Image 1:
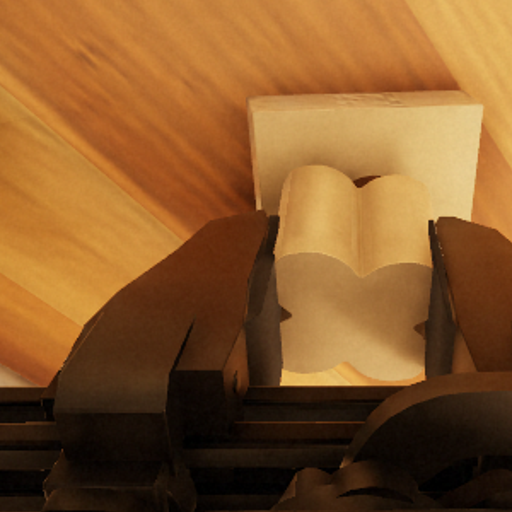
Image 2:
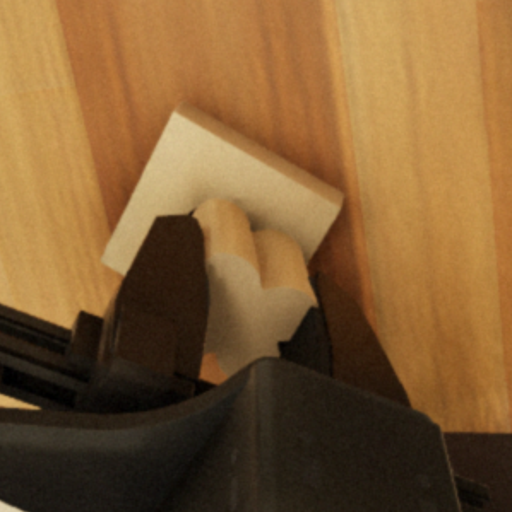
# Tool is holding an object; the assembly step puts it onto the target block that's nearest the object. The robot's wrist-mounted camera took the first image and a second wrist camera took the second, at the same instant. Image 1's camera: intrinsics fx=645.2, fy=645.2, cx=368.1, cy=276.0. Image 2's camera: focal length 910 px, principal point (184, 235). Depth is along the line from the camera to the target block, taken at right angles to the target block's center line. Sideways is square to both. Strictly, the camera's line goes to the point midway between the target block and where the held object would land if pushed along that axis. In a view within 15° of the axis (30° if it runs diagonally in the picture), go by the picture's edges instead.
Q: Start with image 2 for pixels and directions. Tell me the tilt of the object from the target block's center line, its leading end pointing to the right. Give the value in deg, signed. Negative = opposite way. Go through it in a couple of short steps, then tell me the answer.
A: Leading end at (229, 260)
20 mm back along its center line: (236, 306)
If it were straight, that would be at (211, 301)
The difference has a component of 24.6 px to the right
At about 4.91 px/mm, that's 24.6 / 4.91 = 5.0 mm
Its tail end leans asin(5.0 / 20) = 14° that way, so its leading end points to the left
So: -14

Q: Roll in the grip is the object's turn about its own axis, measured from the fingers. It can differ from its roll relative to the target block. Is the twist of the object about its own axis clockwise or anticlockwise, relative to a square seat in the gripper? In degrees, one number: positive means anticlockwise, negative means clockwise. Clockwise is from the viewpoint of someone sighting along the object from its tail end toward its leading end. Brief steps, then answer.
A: Across its leading end, its midline runs from (179, 232) to (278, 288)
Square in the fingers, that would run from (175, 238) to (282, 282)
So it's rolled about 7° clockwise
So: -7

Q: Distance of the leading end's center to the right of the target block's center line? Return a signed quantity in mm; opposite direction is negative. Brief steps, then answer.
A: Leading end at (229, 260), target block at (214, 237)
Gap along the axis ≈ 5.3 mm
Pushed straight on, it lands at (233, 251)
Its miss has a component of 23.0 px to the right
Scale that way ≈ 4.37 px/mm
Offset = 23.0 / 4.37 = 5.3 mm
So: 5.3

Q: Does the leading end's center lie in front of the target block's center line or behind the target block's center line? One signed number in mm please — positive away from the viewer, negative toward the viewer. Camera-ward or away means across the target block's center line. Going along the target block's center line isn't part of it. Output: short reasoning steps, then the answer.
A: Image 2: leading end at (229, 260), target block at (214, 237)
Image 1: leading end at (352, 228), target block at (371, 215)
Let g be the gap along the axis, d the offset away from image 2's camera, and s the offset to the right in image 2
s ≈ 5.3 mm
In image 2 it looks 3.2 mm out along the axis: 0.44 g + 0.9 d - 0.03 s = 3.2
In image 1 it looks 0.1 mm out along the axis: 0.53 g - 0.77 d - 0.37 s = 0.1
Solving: g = 5.4 mm, d = 1.1 mm
So: 1.1

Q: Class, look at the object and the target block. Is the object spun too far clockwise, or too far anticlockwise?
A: clockwise

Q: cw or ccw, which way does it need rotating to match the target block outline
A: ccw

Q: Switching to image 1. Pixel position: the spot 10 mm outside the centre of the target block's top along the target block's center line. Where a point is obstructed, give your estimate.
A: (386, 240)

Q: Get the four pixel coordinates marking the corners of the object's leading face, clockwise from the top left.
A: (284, 160), (436, 178), (410, 287), (275, 273)

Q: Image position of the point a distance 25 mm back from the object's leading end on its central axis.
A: (353, 316)

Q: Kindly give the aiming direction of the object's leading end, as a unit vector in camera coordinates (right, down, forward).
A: [-0.03, -0.61, 0.79]

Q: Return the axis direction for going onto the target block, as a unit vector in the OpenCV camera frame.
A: [-0.27, -0.53, 0.80]

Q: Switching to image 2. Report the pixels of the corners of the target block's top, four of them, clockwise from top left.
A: (172, 111), (346, 205), (253, 352), (96, 266)

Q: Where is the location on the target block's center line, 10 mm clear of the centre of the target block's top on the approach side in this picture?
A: (205, 255)

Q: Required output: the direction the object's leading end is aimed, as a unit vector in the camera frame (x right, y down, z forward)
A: [-0.03, -0.44, 0.90]

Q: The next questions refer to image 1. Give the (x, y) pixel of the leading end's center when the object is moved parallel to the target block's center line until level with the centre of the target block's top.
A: (345, 215)
